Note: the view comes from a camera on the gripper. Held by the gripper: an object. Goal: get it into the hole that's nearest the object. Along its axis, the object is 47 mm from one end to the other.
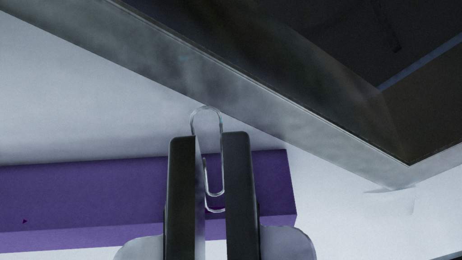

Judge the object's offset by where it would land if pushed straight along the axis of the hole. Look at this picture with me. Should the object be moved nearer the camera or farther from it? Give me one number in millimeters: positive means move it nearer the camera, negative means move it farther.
-1.6 mm

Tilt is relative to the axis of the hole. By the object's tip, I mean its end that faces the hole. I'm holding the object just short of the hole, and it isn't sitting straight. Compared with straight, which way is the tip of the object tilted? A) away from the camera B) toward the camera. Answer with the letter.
B

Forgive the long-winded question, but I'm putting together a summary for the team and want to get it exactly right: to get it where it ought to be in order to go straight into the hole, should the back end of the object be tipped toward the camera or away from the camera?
Toward

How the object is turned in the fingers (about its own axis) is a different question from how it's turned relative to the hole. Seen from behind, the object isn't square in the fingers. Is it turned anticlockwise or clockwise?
anticlockwise

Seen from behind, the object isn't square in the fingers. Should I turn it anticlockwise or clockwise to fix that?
clockwise

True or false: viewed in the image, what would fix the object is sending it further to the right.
False

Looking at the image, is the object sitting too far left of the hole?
No

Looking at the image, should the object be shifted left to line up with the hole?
Yes
